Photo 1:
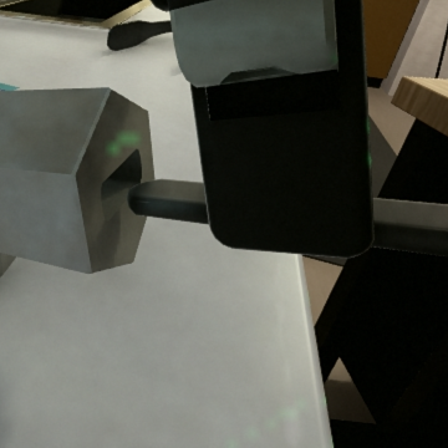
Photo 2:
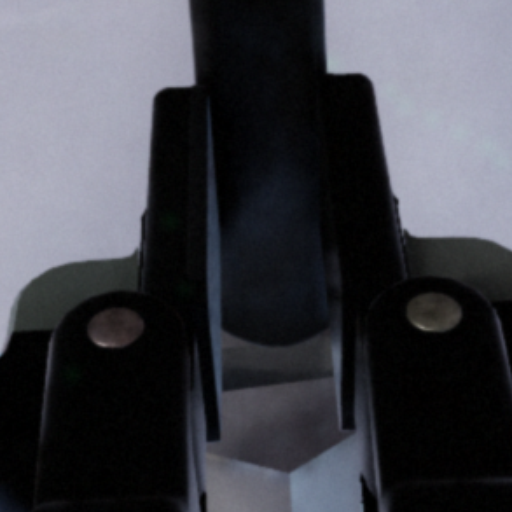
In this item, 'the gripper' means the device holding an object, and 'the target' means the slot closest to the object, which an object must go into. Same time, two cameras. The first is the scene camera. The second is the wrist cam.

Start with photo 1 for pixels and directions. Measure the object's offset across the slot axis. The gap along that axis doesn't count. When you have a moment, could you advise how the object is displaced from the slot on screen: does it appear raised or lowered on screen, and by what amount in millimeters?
Lowered, 2.1 mm
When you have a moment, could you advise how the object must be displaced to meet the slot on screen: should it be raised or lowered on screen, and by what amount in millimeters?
Raised, 2.1 mm
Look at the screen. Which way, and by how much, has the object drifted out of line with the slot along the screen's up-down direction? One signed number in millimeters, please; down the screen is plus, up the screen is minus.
+2.1 mm
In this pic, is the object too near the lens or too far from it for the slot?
Too near
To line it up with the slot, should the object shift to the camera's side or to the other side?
the other side
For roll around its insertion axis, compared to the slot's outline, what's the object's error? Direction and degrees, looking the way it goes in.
Clockwise 11°
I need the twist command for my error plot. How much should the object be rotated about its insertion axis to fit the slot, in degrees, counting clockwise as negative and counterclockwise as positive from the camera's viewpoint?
11°
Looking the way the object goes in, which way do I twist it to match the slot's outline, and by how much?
Counterclockwise, 11°
